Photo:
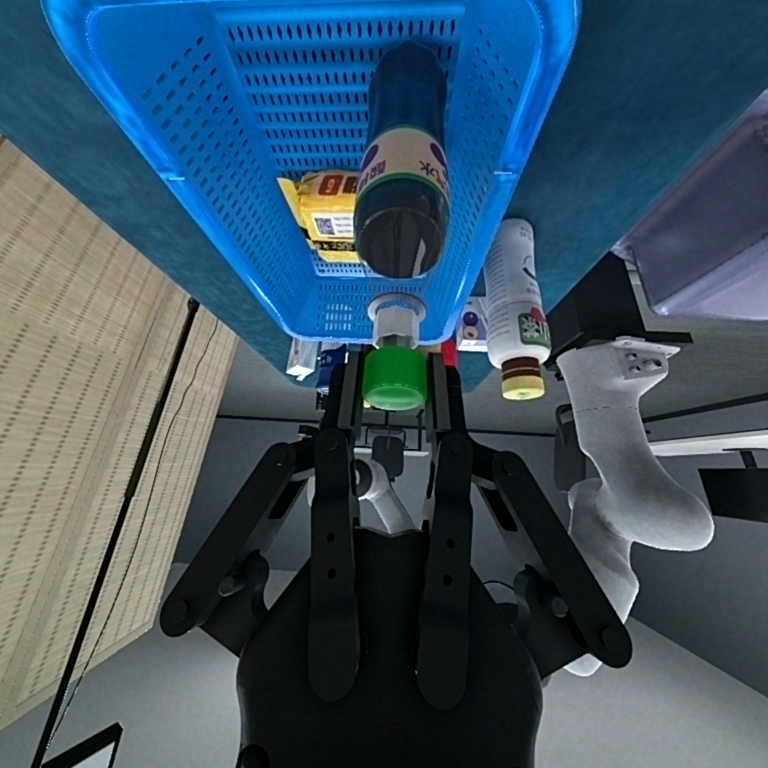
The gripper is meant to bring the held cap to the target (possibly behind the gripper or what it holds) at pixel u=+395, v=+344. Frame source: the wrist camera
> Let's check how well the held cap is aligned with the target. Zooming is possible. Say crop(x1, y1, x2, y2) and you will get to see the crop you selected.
crop(330, 290, 470, 430)
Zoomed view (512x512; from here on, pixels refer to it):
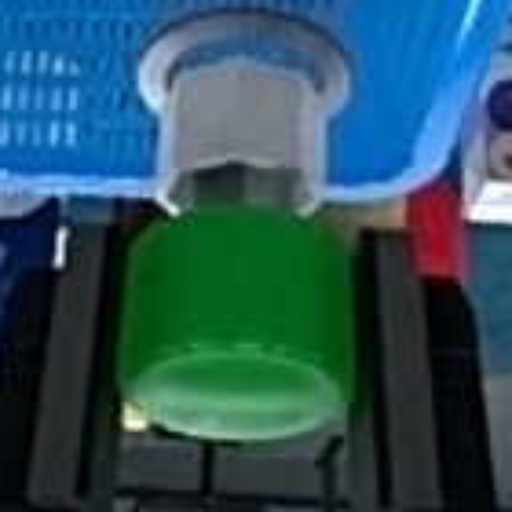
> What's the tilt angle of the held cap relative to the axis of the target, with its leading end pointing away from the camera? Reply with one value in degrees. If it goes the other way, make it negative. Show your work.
If it were straight, the held cap would be seen about 67° from end-on
It's seen about 58° from end-on
Its back end leans 67 - 58 = 9° towards the camera, so its leading end points away from the camera
Answer: 9
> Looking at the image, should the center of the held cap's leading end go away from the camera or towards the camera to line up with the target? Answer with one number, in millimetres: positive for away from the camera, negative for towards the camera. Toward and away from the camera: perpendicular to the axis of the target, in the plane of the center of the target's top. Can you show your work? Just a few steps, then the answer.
Leading end at (239, 271), target at (238, 198)
Gap along the axis ≈ 15.0 mm
Pushed straight on, it lands at (243, 174)
Its miss has a component of 25.0 px towards the camera
Scale that way ≈ 3.3 px/mm
Offset = 25.0 / 3.3 = 7.6 mm
Answer: 7.6
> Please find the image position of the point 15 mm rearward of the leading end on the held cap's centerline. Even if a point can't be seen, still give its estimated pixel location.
(235, 370)
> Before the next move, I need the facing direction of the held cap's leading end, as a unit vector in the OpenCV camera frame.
[0.05, -0.88, 0.47]
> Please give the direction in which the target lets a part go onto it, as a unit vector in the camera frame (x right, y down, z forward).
[0.06, -0.95, 0.32]
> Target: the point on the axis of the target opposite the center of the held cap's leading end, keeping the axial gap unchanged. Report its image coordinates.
(234, 292)
